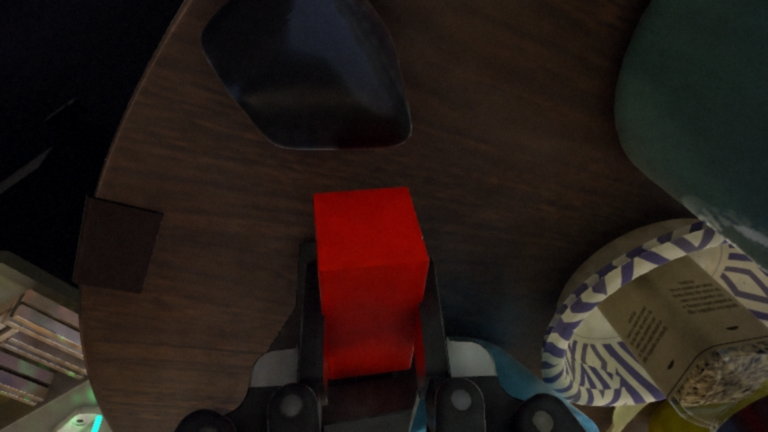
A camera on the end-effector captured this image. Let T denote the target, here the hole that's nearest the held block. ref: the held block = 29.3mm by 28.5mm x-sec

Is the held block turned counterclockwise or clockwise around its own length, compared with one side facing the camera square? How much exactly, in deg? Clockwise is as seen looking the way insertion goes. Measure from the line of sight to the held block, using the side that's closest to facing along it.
9° counterclockwise
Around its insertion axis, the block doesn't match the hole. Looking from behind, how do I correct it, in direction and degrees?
Counter-clockwise by 2°
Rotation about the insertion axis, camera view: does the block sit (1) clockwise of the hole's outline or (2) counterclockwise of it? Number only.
1
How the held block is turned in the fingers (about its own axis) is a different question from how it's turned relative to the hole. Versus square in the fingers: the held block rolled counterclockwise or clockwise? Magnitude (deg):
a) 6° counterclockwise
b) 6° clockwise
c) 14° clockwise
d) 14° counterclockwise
a
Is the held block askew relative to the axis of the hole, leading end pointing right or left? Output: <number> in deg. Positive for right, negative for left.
1
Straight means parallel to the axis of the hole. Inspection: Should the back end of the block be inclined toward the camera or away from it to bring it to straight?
The back end should be inclined 6° away from the camera.
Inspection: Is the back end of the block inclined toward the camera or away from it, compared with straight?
The back end is inclined 6° toward the camera.
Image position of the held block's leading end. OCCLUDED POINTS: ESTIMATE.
(364, 337)
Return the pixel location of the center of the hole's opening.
(352, 345)
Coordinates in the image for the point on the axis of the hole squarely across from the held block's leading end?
(352, 337)
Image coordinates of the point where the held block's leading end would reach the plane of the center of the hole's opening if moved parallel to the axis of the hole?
(364, 345)
